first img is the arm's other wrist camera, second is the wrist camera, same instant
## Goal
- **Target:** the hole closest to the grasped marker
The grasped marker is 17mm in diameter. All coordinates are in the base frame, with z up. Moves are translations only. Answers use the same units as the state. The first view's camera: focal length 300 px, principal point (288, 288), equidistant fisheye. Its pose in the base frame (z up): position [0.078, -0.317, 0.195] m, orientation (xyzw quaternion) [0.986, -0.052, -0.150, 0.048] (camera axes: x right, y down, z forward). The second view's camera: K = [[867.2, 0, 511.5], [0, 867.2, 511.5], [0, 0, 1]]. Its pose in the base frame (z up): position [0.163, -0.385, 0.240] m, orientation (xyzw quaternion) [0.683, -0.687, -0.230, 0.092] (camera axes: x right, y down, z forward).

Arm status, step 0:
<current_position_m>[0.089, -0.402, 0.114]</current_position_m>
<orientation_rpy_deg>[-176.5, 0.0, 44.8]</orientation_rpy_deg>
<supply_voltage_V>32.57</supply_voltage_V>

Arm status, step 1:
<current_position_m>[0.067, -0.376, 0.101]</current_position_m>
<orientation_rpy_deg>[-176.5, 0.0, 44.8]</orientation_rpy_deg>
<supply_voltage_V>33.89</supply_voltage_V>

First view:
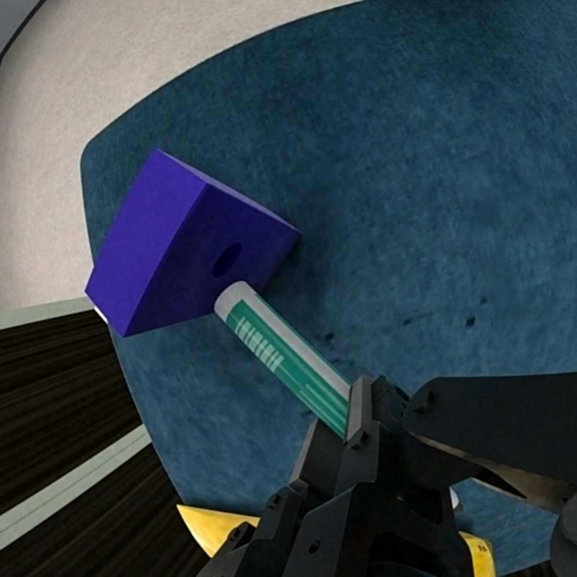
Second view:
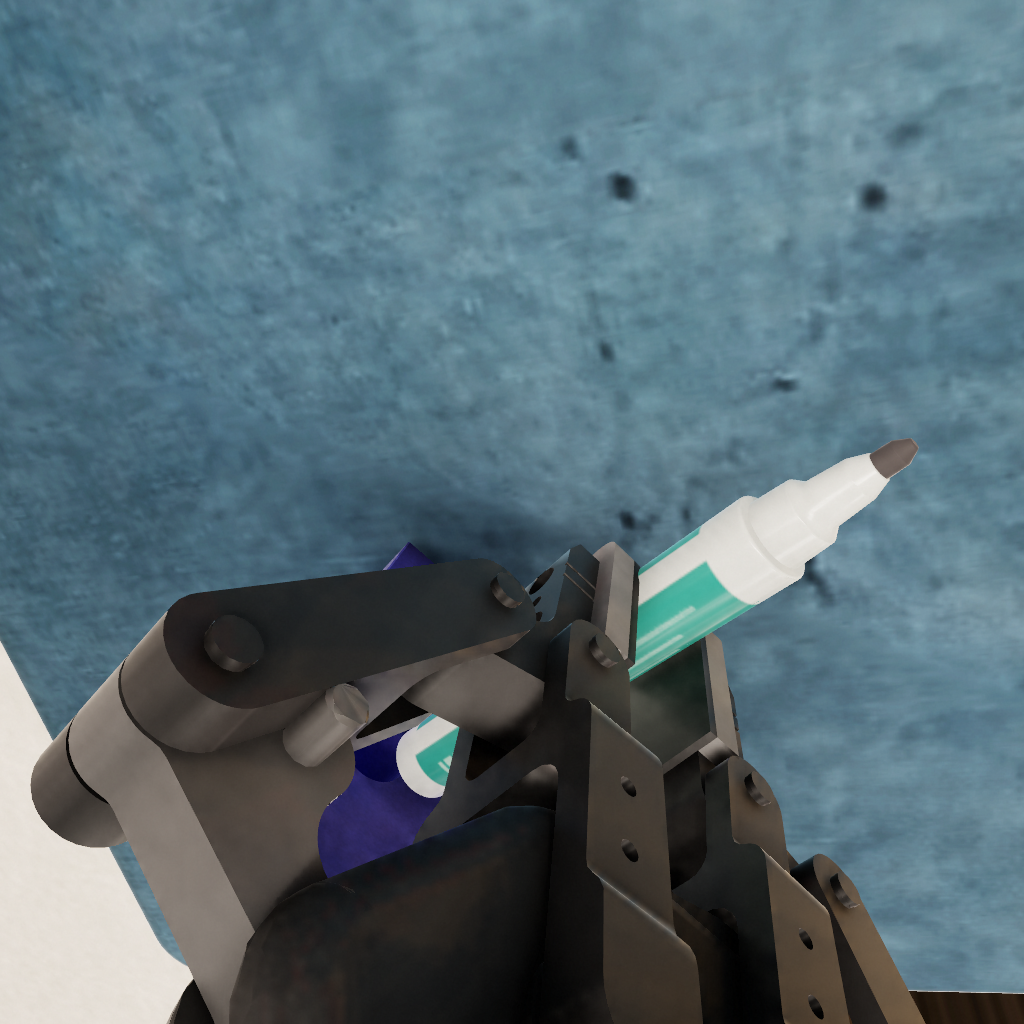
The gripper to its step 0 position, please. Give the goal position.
[0.089, -0.402, 0.114]
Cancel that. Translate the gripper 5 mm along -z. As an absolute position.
[0.067, -0.376, 0.096]
